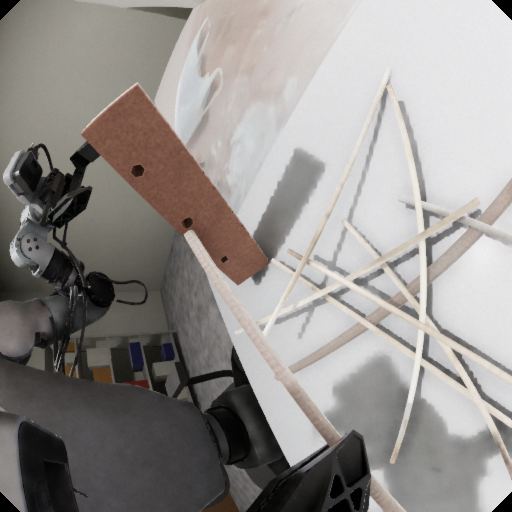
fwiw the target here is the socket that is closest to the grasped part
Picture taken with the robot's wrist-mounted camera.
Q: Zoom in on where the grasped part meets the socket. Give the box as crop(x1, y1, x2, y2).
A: crop(150, 200, 250, 300)
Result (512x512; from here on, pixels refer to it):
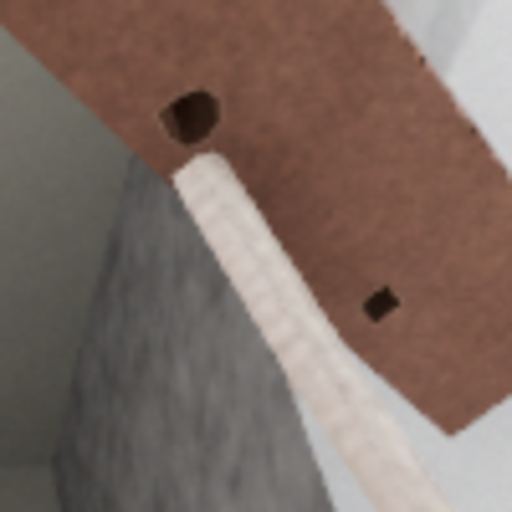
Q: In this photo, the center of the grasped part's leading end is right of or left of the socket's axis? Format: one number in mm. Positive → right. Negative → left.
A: -1.5
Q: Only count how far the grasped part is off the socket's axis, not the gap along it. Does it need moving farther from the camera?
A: No.
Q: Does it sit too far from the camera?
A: Yes.
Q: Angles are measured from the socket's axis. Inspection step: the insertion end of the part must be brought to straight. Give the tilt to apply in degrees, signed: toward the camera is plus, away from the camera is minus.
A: -4.8°
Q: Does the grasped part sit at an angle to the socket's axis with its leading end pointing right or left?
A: Left
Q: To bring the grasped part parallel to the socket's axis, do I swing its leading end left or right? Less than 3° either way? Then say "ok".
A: Right
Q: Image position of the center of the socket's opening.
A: (193, 118)
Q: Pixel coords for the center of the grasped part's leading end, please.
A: (202, 177)
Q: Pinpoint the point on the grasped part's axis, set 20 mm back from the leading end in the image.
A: (274, 293)
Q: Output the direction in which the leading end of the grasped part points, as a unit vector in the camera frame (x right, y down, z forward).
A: [-0.54, -0.65, 0.53]
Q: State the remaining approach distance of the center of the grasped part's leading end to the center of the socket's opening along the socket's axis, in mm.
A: 8.3 mm
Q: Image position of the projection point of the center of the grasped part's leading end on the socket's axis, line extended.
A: (209, 158)
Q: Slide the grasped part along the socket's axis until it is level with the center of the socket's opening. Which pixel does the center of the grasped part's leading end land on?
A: (187, 136)
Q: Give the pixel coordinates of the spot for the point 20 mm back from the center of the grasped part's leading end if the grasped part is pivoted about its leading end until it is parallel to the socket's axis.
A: (248, 293)
